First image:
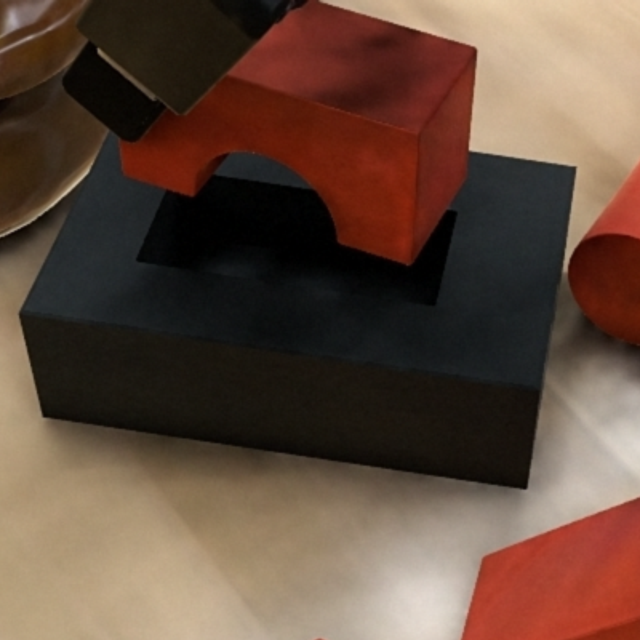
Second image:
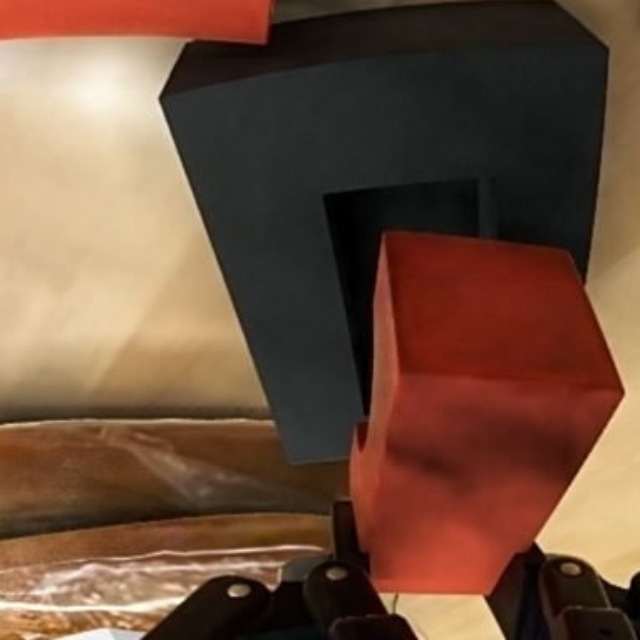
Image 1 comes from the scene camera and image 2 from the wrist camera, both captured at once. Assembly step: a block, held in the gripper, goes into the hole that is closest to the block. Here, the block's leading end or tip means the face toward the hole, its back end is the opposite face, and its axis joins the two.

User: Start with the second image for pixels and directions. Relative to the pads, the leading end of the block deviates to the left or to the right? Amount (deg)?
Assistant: 2 deg right
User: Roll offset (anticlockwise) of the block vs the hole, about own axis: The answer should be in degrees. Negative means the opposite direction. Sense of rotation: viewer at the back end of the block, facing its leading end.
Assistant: -12
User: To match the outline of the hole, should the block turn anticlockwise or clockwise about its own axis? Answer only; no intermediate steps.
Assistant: Anticlockwise
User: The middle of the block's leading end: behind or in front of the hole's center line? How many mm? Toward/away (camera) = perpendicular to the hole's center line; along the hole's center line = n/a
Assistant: 0.1 mm in front
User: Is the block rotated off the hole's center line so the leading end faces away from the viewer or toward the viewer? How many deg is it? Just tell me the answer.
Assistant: 1 deg away
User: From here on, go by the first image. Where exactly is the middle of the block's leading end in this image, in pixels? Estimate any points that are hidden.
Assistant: (297, 178)
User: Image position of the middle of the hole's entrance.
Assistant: (301, 235)
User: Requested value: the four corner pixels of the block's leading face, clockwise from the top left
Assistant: (193, 95), (467, 179), (411, 267), (122, 176)
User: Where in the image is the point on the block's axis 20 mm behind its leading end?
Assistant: (296, 109)
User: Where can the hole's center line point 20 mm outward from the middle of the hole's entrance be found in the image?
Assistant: (298, 172)
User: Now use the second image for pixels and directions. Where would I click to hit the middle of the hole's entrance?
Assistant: (421, 313)
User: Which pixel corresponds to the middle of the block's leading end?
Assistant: (443, 372)
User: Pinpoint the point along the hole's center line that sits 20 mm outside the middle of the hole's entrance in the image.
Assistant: (431, 372)
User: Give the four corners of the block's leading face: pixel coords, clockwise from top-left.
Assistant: (382, 227), (569, 248), (480, 471), (349, 464)
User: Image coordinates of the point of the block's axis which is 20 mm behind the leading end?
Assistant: (454, 442)
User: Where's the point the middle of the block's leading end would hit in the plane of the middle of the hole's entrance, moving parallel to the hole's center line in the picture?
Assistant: (432, 311)
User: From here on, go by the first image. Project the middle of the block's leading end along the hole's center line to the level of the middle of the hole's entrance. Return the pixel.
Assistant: (300, 242)
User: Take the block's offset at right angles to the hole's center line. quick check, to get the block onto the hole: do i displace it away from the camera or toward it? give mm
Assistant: away from the camera, 2.8 mm
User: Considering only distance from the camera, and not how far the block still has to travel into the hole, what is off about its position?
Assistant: It is too close to the camera
